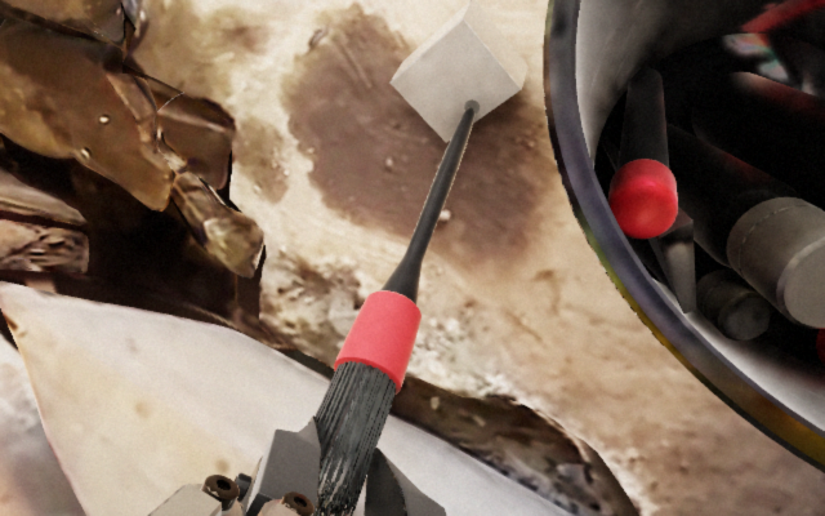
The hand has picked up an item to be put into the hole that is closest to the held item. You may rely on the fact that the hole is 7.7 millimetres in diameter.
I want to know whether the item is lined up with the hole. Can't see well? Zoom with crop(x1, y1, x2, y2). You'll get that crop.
crop(400, 40, 530, 170)
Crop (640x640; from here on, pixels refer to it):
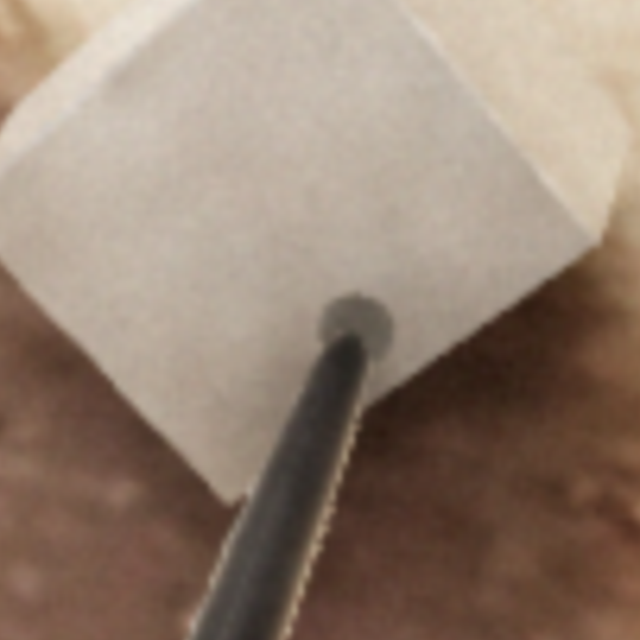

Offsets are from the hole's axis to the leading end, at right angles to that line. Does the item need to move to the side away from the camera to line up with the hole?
No

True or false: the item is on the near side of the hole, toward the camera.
False

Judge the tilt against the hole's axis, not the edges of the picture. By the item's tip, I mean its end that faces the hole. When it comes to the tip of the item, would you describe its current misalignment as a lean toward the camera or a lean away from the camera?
Toward

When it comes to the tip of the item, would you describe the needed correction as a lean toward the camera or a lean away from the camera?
Away

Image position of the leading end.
(350, 346)

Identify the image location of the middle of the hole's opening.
(356, 330)

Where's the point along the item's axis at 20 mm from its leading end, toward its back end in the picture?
(304, 464)

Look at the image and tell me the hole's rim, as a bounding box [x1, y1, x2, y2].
[317, 293, 395, 366]

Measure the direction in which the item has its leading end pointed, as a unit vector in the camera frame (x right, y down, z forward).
[0.28, -0.72, 0.63]

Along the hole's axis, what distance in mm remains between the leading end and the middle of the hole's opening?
0.2 mm

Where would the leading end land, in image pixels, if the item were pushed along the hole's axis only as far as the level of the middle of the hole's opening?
(350, 345)

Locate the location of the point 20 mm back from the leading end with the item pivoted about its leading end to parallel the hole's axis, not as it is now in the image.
(309, 452)
